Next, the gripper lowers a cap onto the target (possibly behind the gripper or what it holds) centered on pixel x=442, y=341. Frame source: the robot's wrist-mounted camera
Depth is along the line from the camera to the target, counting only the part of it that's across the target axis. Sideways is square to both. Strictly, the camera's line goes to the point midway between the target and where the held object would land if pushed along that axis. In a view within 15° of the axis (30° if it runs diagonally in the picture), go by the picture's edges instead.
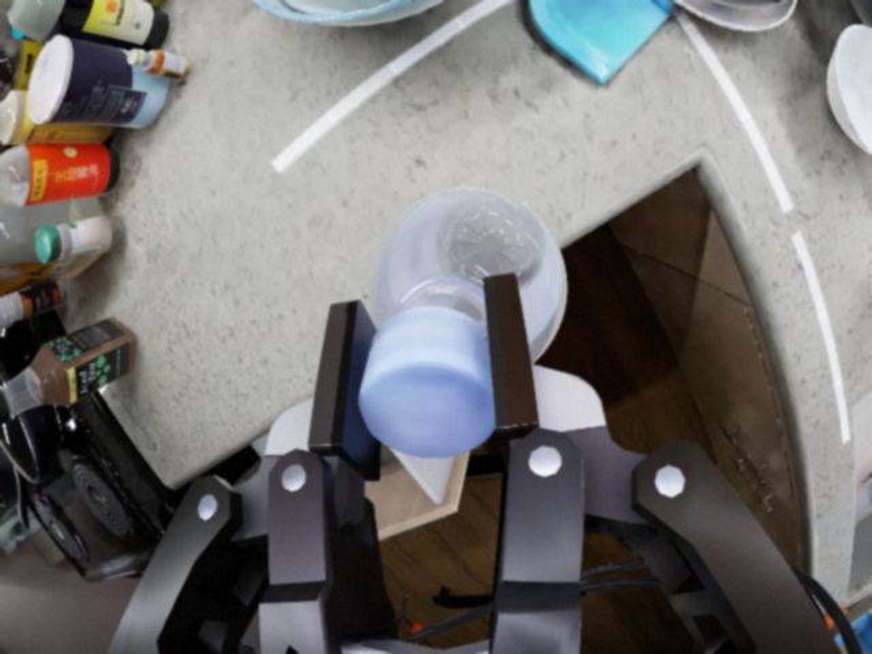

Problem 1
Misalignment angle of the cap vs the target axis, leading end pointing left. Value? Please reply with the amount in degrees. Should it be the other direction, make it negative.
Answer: +13
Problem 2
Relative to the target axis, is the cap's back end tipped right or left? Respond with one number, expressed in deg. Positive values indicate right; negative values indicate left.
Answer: +13
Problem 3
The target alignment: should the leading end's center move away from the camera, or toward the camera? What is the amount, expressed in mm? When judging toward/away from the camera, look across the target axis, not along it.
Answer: toward, 2.9 mm
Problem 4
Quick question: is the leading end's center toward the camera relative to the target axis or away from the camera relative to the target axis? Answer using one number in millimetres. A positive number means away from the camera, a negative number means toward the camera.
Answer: +2.9
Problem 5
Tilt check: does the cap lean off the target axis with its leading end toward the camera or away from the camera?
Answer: toward
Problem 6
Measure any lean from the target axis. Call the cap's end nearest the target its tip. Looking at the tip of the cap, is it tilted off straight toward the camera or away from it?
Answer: Toward
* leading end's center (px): [433, 359]
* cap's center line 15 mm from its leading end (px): [428, 404]
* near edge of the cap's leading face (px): [461, 311]
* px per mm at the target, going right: 4.0
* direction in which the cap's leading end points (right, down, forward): [0.06, -0.56, 0.83]
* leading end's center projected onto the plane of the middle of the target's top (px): [437, 351]
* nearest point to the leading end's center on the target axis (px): [438, 349]
